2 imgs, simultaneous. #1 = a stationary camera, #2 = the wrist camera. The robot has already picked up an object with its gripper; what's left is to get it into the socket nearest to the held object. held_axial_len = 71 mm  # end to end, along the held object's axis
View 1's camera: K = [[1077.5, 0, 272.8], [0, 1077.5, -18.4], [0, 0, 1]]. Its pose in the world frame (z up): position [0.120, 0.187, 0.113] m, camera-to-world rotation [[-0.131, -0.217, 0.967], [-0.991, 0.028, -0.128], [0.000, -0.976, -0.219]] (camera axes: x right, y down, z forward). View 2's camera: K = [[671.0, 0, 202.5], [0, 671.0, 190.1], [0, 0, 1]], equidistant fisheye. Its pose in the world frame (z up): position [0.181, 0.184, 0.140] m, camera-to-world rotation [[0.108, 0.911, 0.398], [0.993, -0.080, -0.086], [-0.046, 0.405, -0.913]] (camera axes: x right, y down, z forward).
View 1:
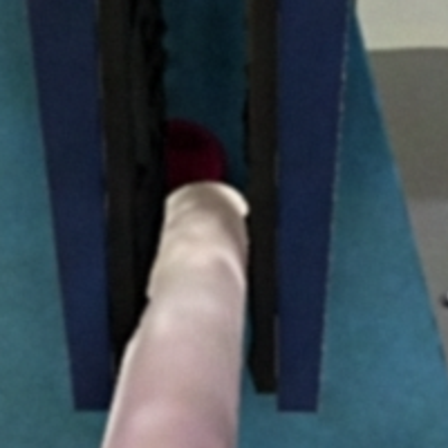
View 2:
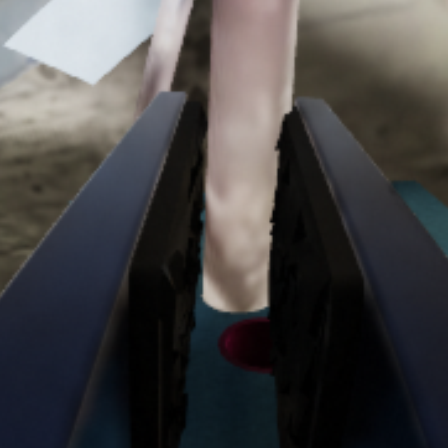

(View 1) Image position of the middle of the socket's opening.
(170, 170)
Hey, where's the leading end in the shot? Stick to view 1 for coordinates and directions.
(203, 220)
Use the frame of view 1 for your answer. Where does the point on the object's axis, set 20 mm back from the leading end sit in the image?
(189, 317)
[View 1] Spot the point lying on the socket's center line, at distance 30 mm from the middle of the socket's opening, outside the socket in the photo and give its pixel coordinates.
(135, 300)
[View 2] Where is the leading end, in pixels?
(239, 295)
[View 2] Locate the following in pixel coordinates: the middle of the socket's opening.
(266, 344)
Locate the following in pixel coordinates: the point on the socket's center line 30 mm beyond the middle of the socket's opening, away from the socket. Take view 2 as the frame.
(286, 142)
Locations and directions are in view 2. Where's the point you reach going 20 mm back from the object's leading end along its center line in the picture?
(247, 161)
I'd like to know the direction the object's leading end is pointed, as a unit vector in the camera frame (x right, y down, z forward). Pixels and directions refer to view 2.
[-0.03, 0.92, 0.39]
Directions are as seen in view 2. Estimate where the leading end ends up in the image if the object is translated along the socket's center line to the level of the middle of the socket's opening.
(236, 328)
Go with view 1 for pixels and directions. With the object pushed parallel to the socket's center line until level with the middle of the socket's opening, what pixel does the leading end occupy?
(207, 199)
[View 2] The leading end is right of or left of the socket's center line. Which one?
left
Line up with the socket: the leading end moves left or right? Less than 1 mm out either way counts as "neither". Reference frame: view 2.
right
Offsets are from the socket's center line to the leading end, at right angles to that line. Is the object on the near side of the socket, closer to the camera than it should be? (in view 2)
No
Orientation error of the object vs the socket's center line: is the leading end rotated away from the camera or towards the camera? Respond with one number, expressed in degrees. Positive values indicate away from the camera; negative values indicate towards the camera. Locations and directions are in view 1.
-1
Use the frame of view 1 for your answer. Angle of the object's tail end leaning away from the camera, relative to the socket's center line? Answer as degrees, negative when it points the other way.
1
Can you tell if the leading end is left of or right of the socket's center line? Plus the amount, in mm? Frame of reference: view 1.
5 mm right
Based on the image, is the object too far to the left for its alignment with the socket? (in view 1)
No
